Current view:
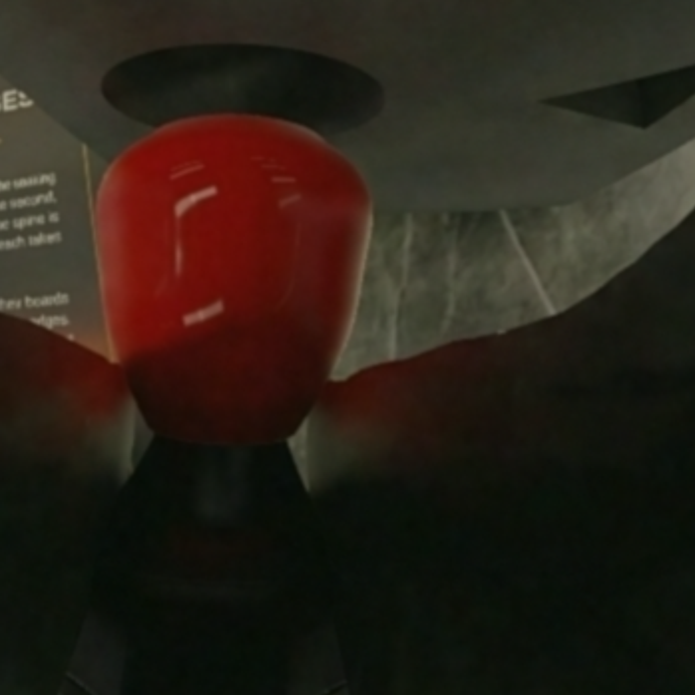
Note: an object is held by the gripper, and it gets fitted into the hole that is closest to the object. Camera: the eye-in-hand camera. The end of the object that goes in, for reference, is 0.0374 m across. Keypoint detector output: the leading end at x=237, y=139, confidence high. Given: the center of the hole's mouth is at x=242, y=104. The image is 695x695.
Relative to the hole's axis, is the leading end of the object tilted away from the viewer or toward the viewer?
away

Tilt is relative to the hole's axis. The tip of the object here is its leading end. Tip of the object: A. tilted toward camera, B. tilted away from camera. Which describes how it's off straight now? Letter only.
B

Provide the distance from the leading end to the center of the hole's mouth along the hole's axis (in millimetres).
4.5 mm

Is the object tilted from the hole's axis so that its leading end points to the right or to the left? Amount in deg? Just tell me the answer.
left, 1°

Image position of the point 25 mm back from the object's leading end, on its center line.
x=228, y=314

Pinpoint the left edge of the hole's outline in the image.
x=103, y=96

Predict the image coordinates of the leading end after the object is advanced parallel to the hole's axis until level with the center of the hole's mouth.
x=239, y=110
